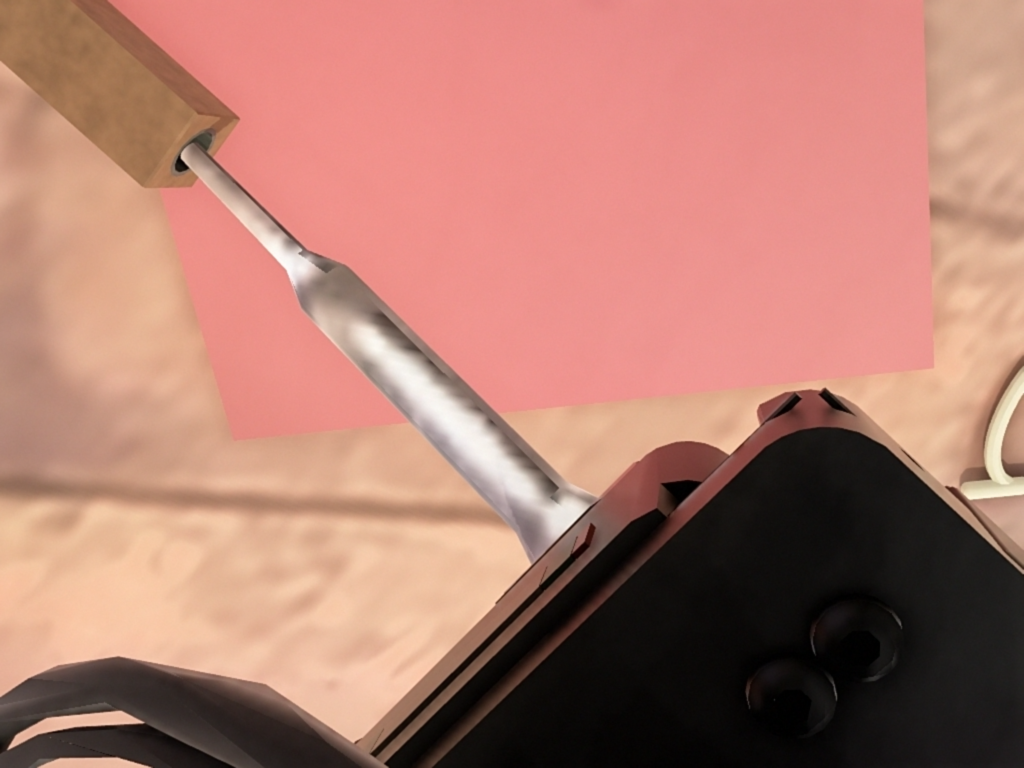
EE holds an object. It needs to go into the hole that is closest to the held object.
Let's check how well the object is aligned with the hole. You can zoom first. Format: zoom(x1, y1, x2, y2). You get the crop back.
zoom(120, 70, 350, 300)
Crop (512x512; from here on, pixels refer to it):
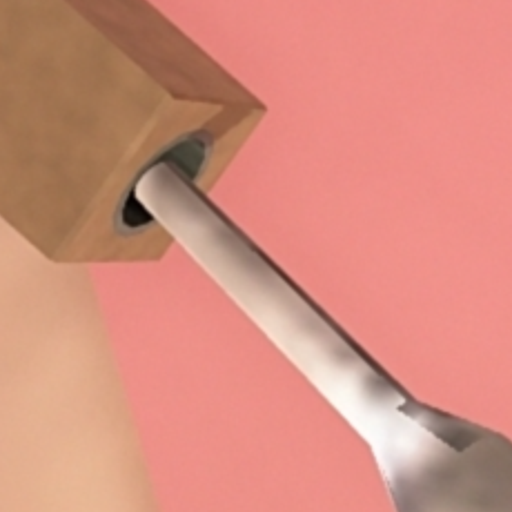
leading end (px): (155, 180)
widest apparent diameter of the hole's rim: 113 px
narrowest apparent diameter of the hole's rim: 44 px
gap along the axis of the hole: 0.4 mm
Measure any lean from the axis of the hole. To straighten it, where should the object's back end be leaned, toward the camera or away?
It should be leaned away from the camera.
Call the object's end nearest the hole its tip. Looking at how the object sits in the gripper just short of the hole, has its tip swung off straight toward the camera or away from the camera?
Its tip has swung 7° away from the camera.
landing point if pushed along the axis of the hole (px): (151, 177)
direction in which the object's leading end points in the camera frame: [-0.70, -0.70, 0.13]
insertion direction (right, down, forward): [-0.75, -0.66, 0.01]
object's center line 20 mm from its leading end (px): (325, 352)
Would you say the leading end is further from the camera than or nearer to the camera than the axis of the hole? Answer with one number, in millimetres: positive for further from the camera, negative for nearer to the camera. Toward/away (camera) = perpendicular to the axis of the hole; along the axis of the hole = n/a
-2.6
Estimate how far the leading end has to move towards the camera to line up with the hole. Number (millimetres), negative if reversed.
-2.6
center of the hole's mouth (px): (163, 183)
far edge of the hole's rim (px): (180, 197)
